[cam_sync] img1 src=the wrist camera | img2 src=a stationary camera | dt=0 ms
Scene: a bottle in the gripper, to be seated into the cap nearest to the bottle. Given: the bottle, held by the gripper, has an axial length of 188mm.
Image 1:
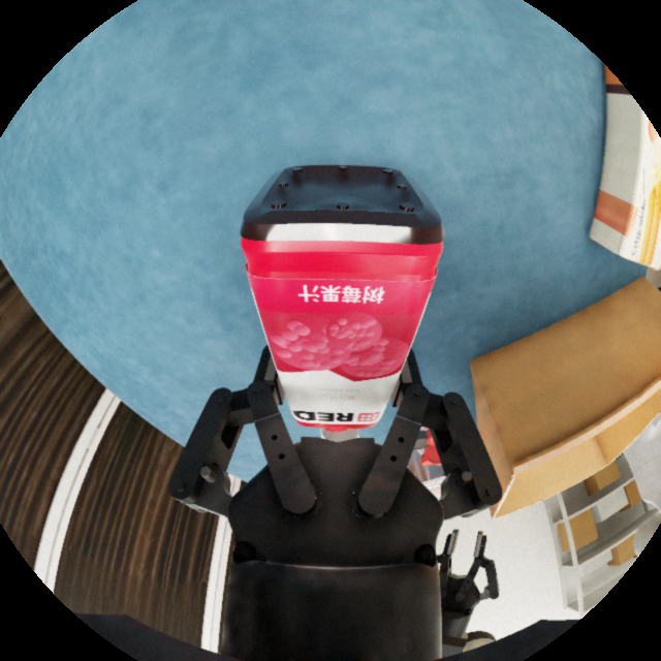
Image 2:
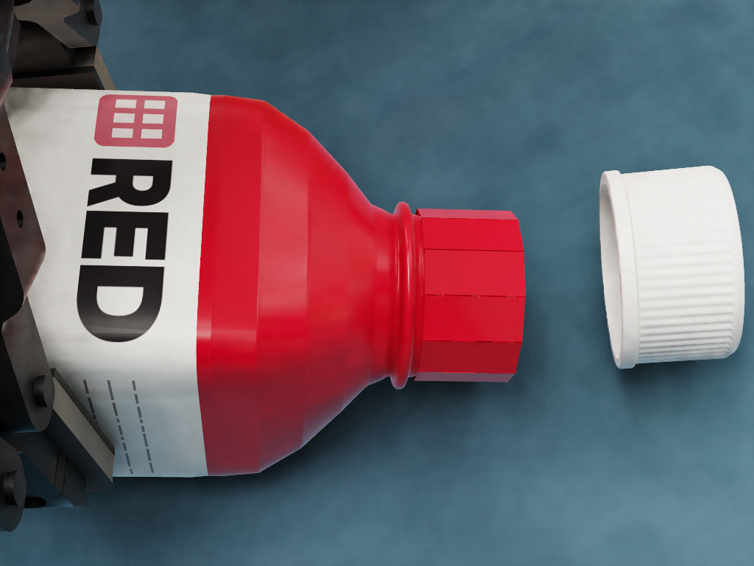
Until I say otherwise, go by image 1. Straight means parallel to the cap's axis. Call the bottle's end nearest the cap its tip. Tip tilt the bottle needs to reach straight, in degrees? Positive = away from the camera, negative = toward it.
-11.0°
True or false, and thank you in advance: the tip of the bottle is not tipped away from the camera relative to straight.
False
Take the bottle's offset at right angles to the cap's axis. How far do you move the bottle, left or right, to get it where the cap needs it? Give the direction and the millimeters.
4 mm right
